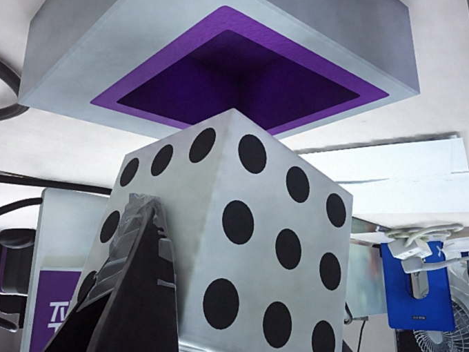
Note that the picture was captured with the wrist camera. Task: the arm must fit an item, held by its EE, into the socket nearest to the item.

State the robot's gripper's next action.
Swing the item's rear end 11.5° to the right and 11.5° away from the viewer, pivoting on its leading end. Shift the item 5 mm toward the viewer. Then push it straight in.
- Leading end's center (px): (235, 173)
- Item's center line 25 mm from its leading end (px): (220, 243)
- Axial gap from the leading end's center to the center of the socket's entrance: 25 mm
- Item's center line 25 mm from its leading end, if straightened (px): (236, 248)
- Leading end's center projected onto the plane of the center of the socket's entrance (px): (235, 105)
